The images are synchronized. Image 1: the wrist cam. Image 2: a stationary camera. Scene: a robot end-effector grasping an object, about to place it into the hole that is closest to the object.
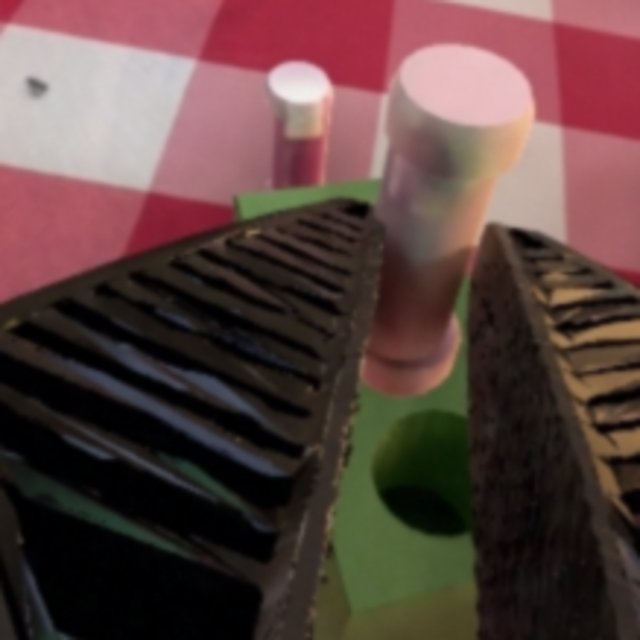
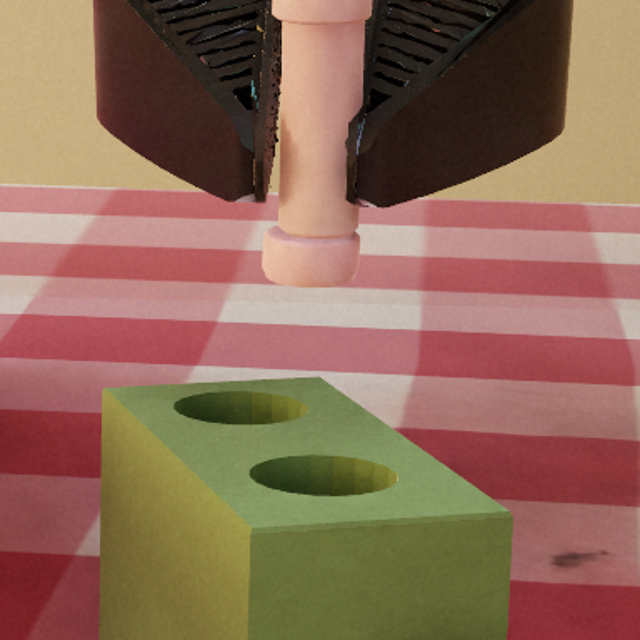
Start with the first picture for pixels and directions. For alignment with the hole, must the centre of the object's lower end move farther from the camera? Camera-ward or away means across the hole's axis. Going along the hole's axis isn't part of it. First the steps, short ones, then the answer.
The first picture: leading end at (398, 356), hole at (440, 470)
The second picture: leading end at (309, 276), hole at (240, 407)
Let g be the gap along the axis, d the offset away from the first picture's camera, and s the offset to the right in the first picture
s ≈ -9.5 mm
In the first picture it looks 9.8 mm out along the axis: 0.47 g + 0.88 d + 0.07 s = 9.8
In the second picture it looks 17.3 mm out along the axis: 0.97 g - 0.24 d + 0.08 s = 17.3
Solving: g = 19.0 mm, d = 1.7 mm
Answer: no
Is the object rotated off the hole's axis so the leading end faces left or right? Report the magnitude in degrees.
right, 1°
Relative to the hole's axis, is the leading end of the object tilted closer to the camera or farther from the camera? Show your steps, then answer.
If it were straight, the object would be seen about 34° from end-on
It's seen about 37° from end-on
Its upper end leans 37 - 34 = 3° farther from the camera, so its leading end points closer to the camera
Answer: closer
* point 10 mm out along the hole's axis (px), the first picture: (456, 433)
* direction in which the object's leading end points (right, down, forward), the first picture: [-0.17, 0.67, 0.73]
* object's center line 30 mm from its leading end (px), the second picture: (318, 47)
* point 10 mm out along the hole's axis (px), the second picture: (242, 334)
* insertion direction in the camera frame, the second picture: [0.00, 0.97, 0.23]
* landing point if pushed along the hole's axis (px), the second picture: (305, 418)
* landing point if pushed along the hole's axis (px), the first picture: (376, 434)
